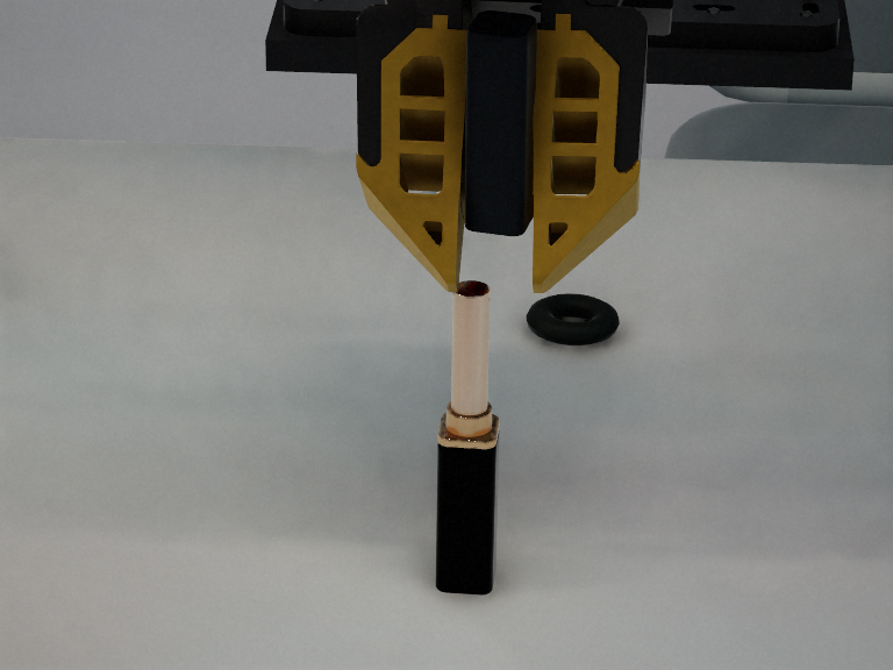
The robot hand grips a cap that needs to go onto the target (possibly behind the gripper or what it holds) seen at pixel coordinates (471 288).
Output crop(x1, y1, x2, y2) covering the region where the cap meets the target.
crop(390, 80, 660, 350)
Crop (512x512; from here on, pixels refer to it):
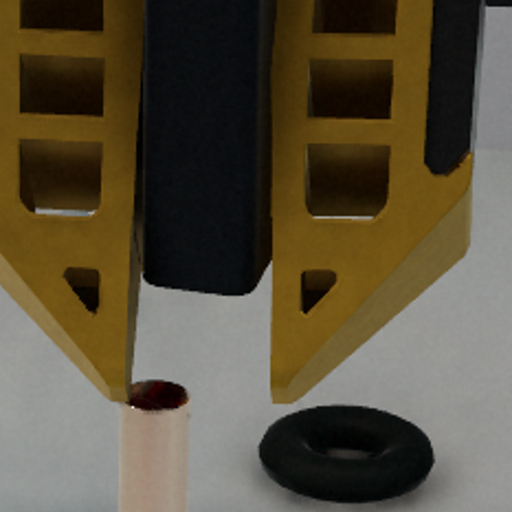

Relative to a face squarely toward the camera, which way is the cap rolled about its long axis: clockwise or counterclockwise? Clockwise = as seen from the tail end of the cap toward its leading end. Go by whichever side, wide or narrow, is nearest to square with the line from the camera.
clockwise
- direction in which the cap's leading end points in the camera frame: [0.00, 0.87, 0.48]
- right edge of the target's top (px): (191, 395)

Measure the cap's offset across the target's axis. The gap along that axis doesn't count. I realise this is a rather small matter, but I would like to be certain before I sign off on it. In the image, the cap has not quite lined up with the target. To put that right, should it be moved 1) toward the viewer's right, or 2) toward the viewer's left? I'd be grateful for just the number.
2
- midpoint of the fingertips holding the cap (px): (198, 394)

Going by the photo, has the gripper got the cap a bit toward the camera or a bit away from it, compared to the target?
A bit away from the camera, 2.0 mm.
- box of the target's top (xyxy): [119, 379, 191, 411]
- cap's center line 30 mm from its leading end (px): (210, 53)
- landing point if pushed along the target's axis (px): (205, 389)

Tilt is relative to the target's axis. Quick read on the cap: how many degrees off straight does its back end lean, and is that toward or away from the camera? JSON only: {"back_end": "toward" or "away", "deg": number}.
{"back_end": "toward", "deg": 1.7}

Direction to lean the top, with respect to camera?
Away from the camera.

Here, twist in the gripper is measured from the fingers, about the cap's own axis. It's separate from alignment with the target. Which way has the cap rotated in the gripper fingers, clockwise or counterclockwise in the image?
Clockwise
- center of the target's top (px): (155, 395)
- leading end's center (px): (208, 266)
